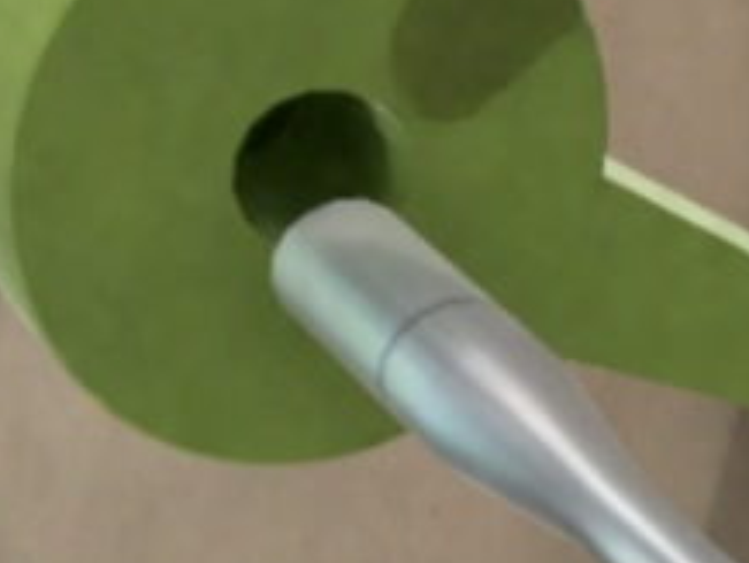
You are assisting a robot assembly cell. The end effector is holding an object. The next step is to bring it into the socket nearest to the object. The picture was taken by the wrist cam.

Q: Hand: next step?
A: Tilt the object's rear end 6.5° to the left and 8.0° toward the top of the picture, pivoting on its leading end. Move the object 4.2 mm to the right and 3.6 mm toward the top of the picture. Then guide it straight in.
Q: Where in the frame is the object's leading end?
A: (340, 261)
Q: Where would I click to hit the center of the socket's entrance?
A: (324, 173)
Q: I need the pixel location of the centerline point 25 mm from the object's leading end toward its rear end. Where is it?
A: (480, 387)
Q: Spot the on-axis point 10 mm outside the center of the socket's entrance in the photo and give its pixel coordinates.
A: (364, 206)
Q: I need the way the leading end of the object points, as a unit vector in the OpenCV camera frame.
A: [-0.58, -0.50, 0.65]
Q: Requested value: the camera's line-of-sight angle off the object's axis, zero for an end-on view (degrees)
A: 40.9
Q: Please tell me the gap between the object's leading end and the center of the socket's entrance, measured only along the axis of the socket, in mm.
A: 13.6
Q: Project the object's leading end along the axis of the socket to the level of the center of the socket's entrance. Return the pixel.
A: (287, 214)
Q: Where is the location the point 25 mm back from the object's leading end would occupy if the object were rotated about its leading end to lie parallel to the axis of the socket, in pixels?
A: (451, 360)
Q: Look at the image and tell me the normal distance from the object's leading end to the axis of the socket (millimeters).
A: 5.5
